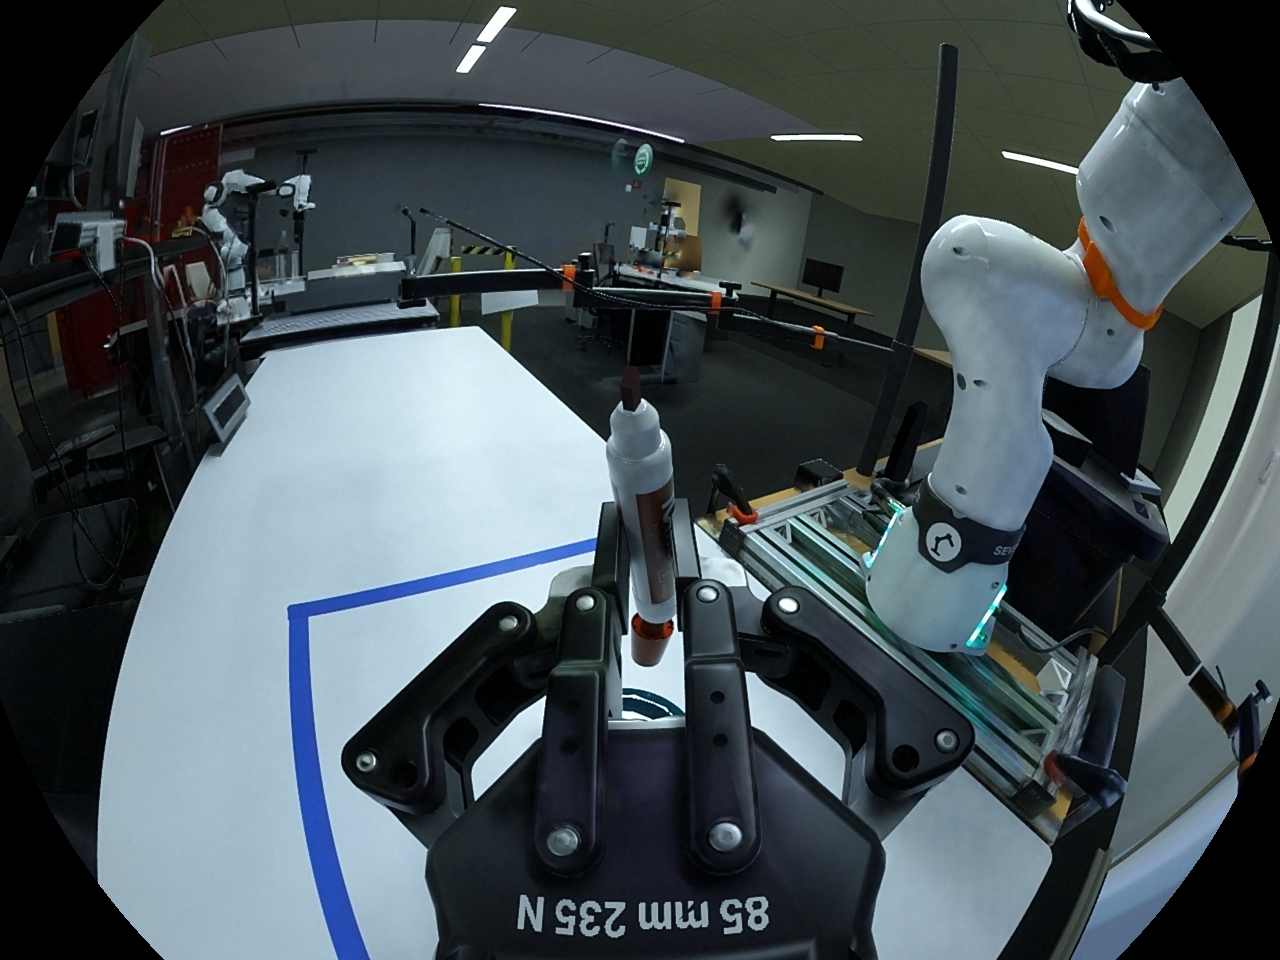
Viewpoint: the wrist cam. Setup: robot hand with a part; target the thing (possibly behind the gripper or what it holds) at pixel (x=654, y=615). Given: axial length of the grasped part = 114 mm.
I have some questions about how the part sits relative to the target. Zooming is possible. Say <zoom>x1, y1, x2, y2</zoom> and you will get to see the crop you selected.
<zoom>600, 500, 740, 640</zoom>
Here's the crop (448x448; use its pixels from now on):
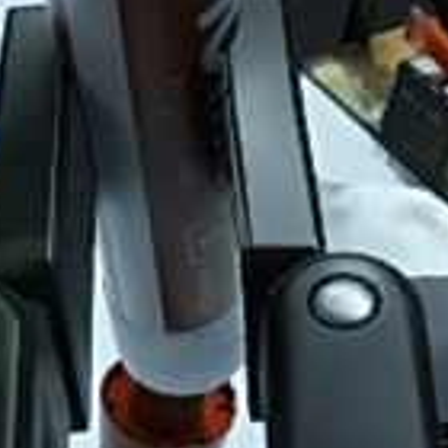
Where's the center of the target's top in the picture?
(174, 368)
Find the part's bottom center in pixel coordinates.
(184, 333)
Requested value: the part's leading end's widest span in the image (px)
140
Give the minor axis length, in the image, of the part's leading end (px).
123
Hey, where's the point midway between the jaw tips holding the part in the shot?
(153, 78)
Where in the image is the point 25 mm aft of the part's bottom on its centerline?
(172, 236)
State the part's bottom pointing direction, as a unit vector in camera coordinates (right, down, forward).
[0.09, 0.67, 0.74]
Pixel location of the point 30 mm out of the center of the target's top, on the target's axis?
(208, 197)
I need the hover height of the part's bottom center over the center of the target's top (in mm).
7
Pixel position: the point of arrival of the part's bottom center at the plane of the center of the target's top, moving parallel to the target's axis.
(177, 367)
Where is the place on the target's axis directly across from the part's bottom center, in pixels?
(181, 334)
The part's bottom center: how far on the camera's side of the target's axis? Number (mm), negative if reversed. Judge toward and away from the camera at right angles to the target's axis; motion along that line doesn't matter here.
0
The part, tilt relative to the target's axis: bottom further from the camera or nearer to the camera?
Further
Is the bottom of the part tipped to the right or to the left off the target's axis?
Right
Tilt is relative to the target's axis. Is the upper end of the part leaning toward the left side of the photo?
Yes
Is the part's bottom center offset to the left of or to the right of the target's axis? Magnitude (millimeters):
0 mm
